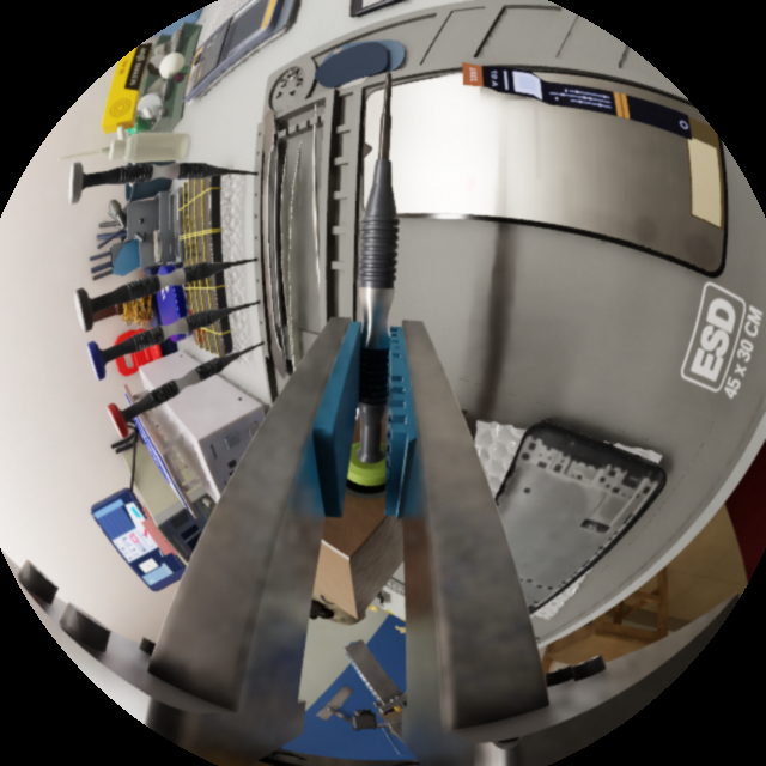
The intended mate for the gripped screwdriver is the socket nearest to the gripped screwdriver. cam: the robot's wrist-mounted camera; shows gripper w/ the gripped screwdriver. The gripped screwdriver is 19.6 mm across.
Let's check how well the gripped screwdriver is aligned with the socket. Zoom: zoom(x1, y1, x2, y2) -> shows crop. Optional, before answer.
zoom(260, 290, 540, 570)
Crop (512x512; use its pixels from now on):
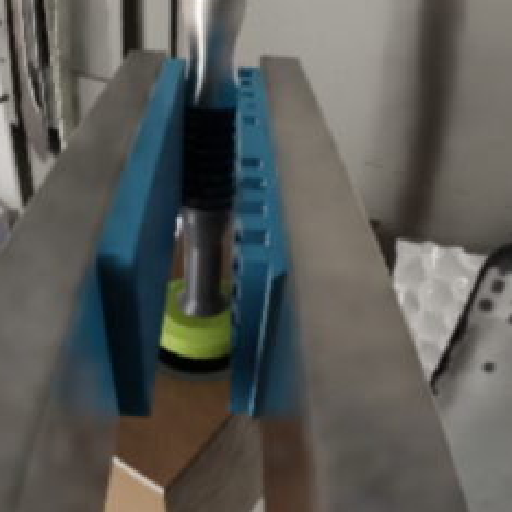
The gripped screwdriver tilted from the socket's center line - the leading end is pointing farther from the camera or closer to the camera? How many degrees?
2.7° closer
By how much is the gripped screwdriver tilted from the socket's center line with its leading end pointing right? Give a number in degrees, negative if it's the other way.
-1.2
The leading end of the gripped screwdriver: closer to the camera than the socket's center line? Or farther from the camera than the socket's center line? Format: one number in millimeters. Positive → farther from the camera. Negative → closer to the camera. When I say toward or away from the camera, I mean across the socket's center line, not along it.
0.3
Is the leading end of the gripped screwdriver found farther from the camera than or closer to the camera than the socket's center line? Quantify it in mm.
0.3 mm farther
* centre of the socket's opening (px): (199, 333)
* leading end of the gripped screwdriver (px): (201, 324)
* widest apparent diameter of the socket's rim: 109 px
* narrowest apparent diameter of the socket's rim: 76 px
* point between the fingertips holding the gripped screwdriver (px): (211, 122)
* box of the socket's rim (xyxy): [144, 297, 253, 373]
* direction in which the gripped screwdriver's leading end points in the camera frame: [-0.05, 0.91, 0.41]
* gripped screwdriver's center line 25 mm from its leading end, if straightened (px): (202, 211)
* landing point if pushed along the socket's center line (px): (201, 331)
